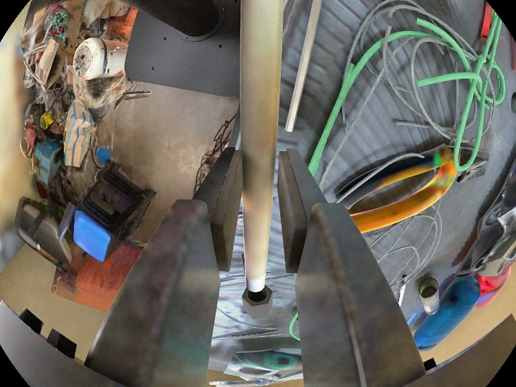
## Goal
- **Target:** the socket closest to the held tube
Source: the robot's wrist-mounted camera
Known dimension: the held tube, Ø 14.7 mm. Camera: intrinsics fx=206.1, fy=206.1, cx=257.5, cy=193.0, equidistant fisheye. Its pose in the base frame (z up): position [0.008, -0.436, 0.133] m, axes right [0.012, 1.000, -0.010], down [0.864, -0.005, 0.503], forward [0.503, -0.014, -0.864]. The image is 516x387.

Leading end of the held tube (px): (255, 284)
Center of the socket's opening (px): (257, 294)
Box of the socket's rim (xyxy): [247, 286, 266, 301]
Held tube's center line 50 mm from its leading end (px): (256, 244)
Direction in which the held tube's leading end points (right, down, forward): [-0.02, 0.81, 0.59]
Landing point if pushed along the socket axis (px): (256, 291)
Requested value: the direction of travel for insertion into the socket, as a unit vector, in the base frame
[1.00, 0.03, 0.00]
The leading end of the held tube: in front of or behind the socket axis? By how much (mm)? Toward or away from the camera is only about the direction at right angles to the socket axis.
Behind, 2.3 mm
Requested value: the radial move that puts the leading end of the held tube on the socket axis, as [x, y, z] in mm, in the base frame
[0.0, 1.0, 2.2]
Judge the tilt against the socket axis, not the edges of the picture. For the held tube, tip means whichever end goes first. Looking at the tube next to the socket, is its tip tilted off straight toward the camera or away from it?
Its tip is tilted off away from the camera.
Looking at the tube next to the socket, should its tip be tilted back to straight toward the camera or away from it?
Its tip should be tilted back toward the camera.
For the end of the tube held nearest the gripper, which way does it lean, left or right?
right
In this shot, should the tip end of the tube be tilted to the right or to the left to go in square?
It should be tilted to the right.
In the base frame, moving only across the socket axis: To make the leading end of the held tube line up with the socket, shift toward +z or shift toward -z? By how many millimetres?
+z, 2.2 mm
